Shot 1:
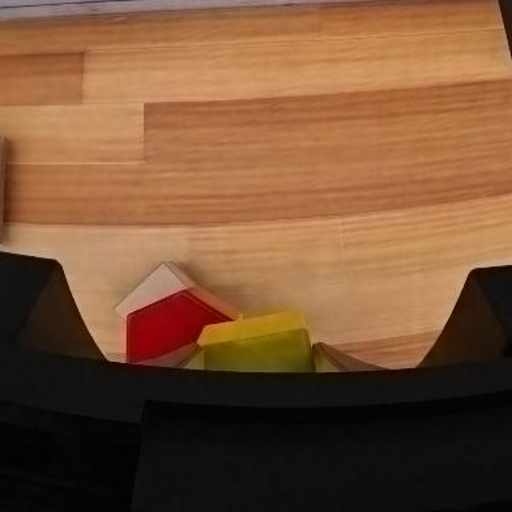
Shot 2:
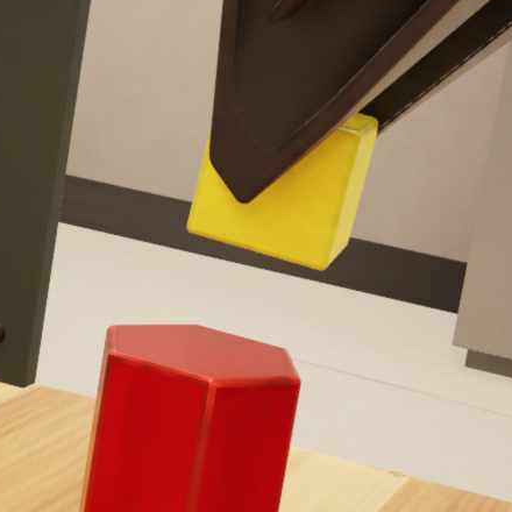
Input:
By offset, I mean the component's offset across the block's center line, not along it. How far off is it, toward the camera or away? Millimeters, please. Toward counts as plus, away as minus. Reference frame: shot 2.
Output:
-24 mm

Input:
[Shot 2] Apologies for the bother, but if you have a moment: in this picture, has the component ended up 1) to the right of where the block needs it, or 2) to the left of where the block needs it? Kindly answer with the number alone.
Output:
1

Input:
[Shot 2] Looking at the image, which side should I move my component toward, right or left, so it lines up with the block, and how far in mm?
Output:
Left, 9 mm

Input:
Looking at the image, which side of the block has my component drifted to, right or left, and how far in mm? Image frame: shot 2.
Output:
Right, 9 mm

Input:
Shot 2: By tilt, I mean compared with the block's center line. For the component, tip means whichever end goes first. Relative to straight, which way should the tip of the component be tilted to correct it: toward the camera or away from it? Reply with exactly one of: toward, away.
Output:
toward

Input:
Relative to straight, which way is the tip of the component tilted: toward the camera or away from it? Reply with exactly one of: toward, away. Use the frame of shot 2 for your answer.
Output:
away

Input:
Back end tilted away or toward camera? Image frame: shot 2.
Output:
toward

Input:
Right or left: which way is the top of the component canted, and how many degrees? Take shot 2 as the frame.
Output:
Right, 5 degrees

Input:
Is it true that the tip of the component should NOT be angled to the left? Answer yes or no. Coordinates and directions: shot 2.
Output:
yes

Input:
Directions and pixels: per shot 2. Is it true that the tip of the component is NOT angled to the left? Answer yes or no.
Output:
no
